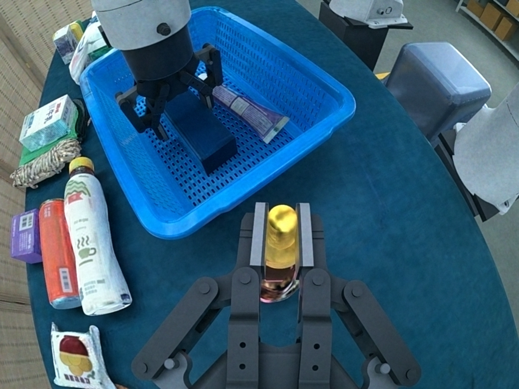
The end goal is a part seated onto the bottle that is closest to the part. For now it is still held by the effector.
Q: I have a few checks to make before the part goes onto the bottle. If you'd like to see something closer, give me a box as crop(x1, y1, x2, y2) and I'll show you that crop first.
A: crop(210, 160, 340, 290)
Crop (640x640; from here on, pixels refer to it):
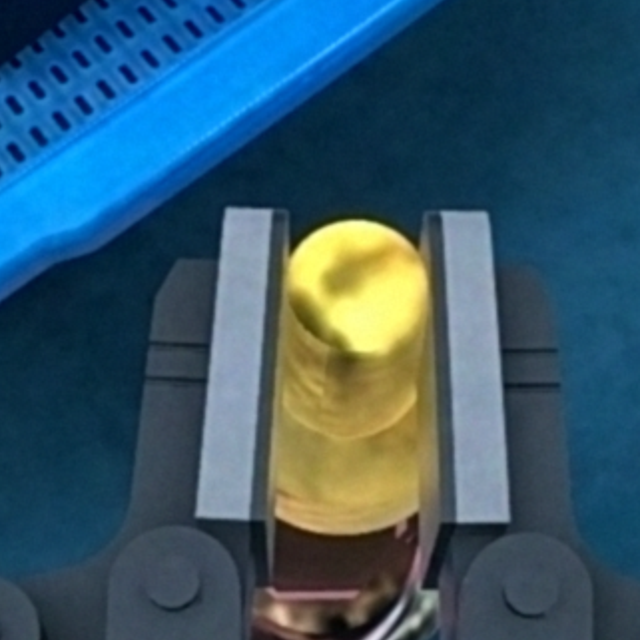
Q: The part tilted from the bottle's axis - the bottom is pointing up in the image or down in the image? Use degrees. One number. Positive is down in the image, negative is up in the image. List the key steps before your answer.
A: Bottom at (342, 412)
30 mm back along its center line: (351, 335)
If it were straight, that would be at (355, 357)
The difference has a component of 22.5 px up in the image
At about 8.23 px/mm, that's 22.5 / 8.23 = 2.7 mm
Its upper end leans asin(2.7 / 30) = 5° that way, so its bottom points down in the image
Final answer: +5
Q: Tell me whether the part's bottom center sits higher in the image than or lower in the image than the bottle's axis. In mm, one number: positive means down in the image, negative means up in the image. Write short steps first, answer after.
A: Bottom at (342, 412), bottle at (316, 495)
Gap along the axis ≈ 5.7 mm
Pushed straight on, it lands at (340, 421)
Its miss has a component of 74.3 px up in the image
Scale that way ≈ 6.88 px/mm
Offset = 74.3 / 6.88 = 10.8 mm
Final answer: -10.8
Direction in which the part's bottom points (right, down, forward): [0.03, 0.48, 0.88]
